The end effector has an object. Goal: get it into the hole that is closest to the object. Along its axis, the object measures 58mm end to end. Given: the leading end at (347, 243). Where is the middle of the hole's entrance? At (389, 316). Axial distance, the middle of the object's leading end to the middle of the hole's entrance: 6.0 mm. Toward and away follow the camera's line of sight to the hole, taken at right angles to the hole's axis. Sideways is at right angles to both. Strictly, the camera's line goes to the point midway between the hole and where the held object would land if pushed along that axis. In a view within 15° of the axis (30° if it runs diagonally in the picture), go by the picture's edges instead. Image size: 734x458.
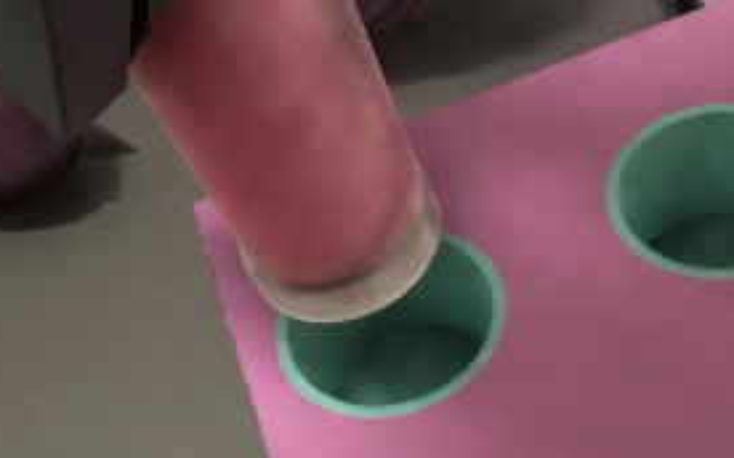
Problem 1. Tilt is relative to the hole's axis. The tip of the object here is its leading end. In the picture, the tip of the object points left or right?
right
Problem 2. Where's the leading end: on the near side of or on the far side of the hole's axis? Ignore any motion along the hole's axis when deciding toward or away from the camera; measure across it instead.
far side
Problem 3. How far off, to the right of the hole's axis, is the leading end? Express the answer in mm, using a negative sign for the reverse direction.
-1.2
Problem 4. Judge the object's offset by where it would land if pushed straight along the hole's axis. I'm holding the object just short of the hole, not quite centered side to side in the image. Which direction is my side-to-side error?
Leftward.
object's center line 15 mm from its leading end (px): (291, 135)
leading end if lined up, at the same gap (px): (374, 279)
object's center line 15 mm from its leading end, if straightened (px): (300, 131)
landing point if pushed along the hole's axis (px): (363, 282)
